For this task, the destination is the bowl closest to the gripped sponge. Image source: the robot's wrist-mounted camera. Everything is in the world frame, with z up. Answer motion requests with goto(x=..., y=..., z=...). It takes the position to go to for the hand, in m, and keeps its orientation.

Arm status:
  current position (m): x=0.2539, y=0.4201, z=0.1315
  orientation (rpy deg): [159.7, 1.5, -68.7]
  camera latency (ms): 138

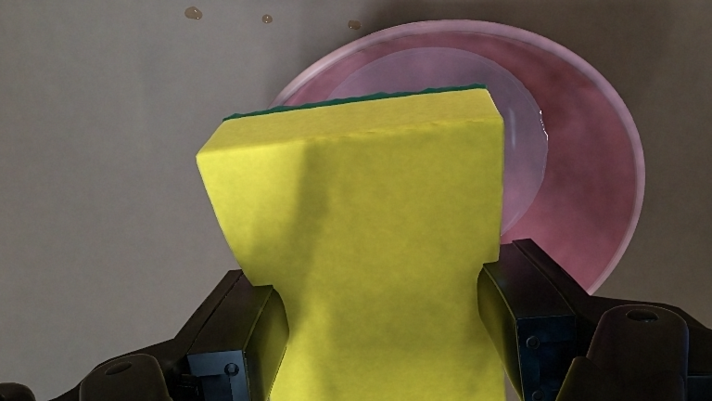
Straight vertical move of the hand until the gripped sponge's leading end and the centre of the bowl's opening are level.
goto(x=0.2539, y=0.4201, z=0.1116)
